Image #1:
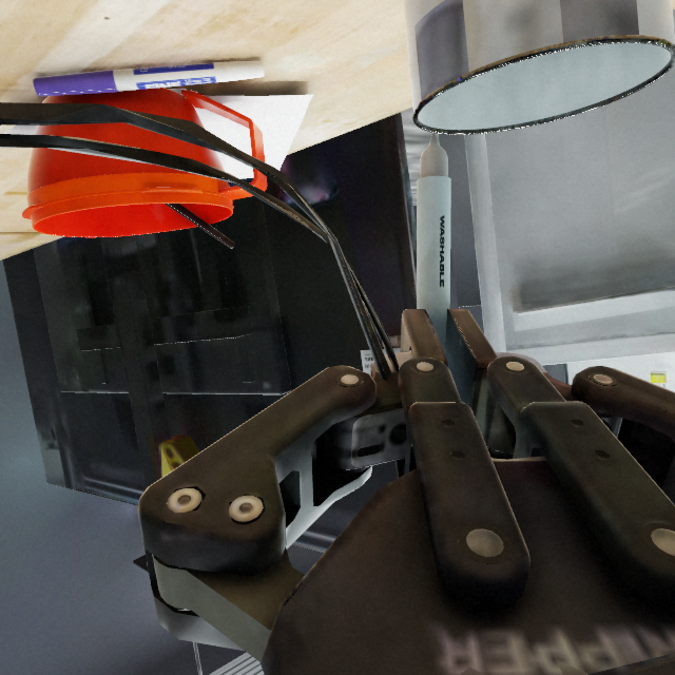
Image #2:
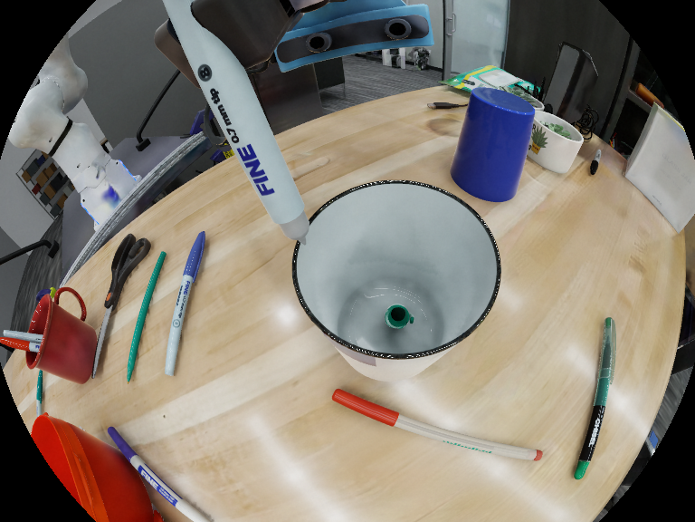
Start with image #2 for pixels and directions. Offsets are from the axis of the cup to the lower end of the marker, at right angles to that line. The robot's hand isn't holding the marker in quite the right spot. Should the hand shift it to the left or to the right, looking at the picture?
It should shift it to the right.
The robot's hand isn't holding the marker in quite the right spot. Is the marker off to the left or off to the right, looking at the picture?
It's off to the left.
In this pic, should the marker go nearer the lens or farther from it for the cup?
Nearer
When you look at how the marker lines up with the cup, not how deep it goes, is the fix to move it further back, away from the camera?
No
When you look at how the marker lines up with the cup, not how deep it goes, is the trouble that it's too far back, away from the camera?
Yes
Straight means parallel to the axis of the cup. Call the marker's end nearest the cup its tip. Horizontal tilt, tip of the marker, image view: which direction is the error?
Right
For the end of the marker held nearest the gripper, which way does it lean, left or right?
left
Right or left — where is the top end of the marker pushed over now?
It is pushed over to the left.
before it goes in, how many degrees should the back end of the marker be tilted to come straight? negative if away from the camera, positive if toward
+6°
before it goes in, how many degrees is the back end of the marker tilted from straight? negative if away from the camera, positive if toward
-6°
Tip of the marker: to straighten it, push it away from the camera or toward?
Away
